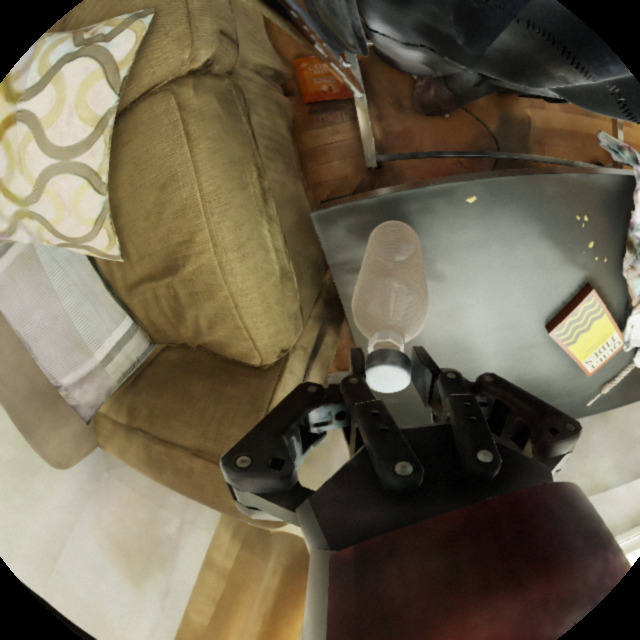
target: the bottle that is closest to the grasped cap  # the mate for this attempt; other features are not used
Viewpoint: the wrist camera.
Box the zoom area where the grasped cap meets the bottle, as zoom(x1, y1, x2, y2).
zoom(340, 310, 440, 410)
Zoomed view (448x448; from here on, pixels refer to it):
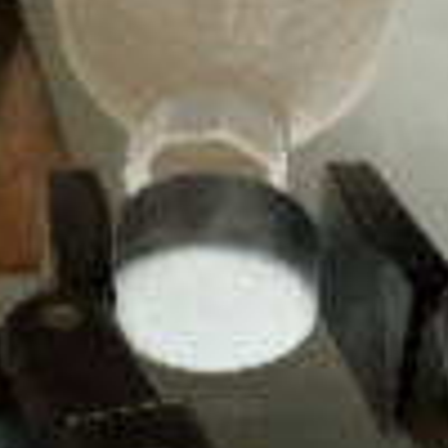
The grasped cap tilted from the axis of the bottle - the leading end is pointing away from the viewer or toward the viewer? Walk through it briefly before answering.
If it were straight, the grasped cap would be seen about 46° from end-on
It's seen about 51° from end-on
Its tail end leans 51 - 46 = 5° away from the viewer, so its leading end points toward the viewer
Answer: toward
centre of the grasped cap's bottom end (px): [213, 241]
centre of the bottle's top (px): [204, 192]
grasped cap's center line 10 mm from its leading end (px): [208, 297]
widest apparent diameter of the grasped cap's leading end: 210 px
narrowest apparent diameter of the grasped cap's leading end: 134 px
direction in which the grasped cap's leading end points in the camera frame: [0.24, -0.67, 0.71]
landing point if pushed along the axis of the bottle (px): [217, 192]
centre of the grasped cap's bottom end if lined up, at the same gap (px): [200, 240]
